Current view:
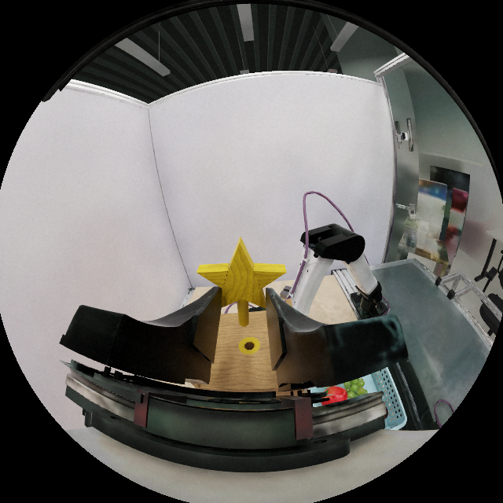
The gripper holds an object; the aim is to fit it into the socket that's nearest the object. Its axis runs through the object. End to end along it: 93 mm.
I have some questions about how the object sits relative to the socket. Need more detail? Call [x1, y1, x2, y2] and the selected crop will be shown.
[190, 290, 290, 390]
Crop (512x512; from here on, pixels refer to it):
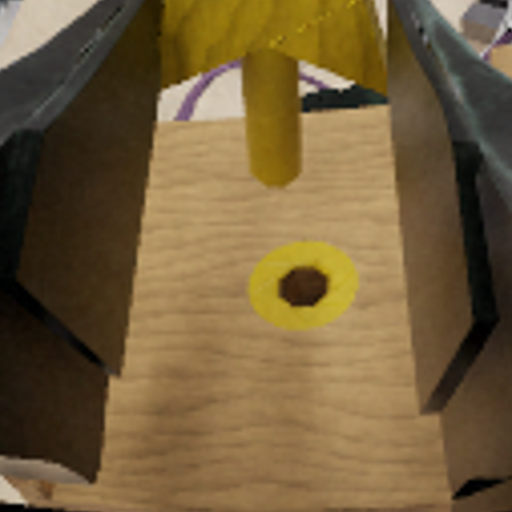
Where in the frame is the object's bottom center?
(276, 173)
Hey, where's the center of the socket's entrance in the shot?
(302, 284)
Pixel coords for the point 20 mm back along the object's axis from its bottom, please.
(272, 106)
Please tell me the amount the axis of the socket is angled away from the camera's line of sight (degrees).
34°
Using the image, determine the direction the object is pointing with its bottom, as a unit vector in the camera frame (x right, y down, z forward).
[0.01, 0.87, 0.49]
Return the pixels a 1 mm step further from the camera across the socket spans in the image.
3.7
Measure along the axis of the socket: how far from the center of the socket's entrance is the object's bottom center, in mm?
33.7 mm
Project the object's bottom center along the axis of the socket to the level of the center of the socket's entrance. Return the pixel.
(302, 267)
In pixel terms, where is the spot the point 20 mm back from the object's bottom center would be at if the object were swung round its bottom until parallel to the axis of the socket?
(257, 103)
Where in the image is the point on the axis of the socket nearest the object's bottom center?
(276, 190)
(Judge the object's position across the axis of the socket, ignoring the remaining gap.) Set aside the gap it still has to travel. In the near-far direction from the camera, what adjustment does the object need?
Move it nearer the camera.
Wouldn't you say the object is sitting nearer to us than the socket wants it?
No
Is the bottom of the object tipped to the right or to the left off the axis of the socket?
left
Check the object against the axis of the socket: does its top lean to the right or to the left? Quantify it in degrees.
right, 7°
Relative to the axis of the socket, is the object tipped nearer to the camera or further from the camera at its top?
nearer
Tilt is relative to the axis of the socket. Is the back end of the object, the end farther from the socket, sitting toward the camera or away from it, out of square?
Toward the camera
